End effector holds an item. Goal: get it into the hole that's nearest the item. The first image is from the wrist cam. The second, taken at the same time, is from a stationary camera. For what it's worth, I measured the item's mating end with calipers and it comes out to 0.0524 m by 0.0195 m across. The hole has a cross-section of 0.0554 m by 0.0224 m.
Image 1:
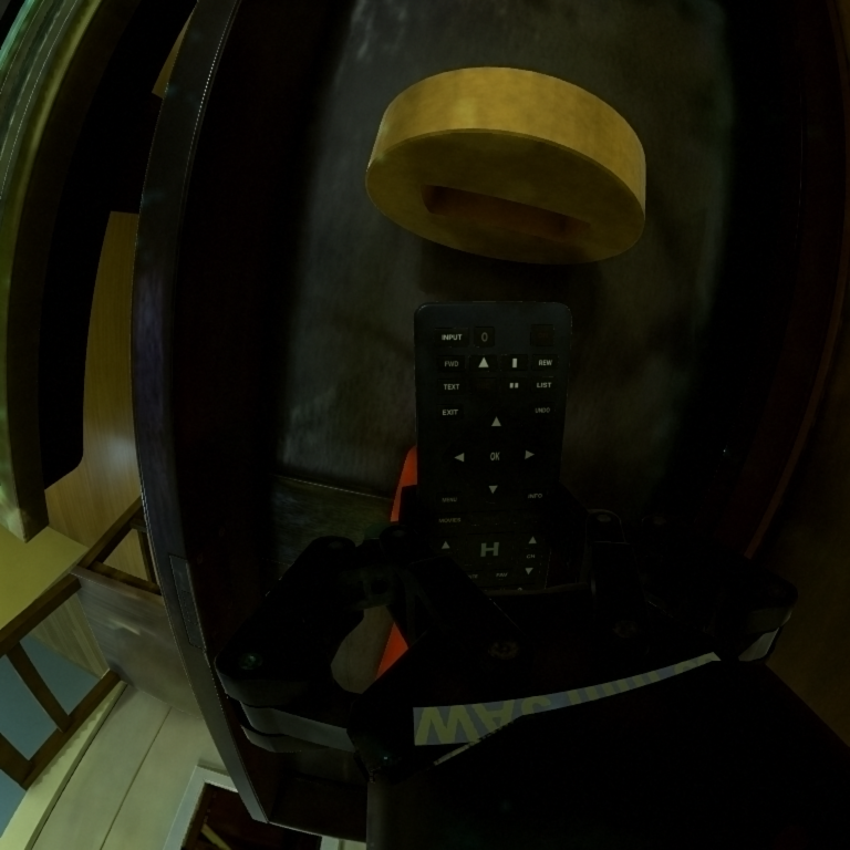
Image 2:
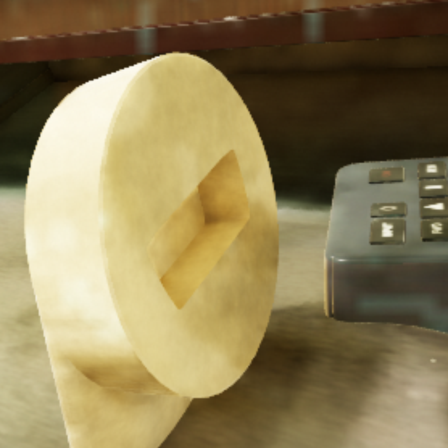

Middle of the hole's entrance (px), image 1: [502, 214]
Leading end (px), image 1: [491, 300]
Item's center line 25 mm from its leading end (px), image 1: [490, 373]
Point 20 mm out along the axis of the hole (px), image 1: [493, 268]
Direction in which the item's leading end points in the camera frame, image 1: [-0.02, -0.96, -0.28]
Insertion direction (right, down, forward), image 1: [0.18, -0.98, -0.08]
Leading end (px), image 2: [329, 240]
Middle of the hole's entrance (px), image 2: [205, 227]
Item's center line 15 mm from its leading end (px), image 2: [403, 238]
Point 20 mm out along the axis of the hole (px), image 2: [280, 217]
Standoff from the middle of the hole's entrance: 29 mm
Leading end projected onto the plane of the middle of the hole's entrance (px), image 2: [218, 251]
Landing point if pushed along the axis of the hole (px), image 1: [503, 225]
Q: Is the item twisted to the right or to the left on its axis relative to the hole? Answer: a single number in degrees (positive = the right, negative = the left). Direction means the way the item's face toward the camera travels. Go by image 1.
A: 2
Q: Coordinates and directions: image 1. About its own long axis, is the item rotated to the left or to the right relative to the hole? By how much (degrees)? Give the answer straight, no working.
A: 2° right
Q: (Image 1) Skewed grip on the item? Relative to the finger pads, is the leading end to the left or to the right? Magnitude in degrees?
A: 0°
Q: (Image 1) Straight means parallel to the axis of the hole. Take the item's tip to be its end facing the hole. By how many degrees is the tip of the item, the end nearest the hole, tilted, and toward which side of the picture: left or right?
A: 10° to the left
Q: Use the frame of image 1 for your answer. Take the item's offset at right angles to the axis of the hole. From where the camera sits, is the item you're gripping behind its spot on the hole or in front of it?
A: Behind
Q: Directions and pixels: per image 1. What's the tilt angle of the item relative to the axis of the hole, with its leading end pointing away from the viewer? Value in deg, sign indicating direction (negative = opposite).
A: -13
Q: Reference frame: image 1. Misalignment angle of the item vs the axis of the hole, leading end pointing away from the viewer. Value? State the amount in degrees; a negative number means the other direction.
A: -13
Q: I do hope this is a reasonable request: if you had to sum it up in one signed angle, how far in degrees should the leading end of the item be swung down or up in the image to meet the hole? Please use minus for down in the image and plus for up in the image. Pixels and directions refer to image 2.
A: -5°
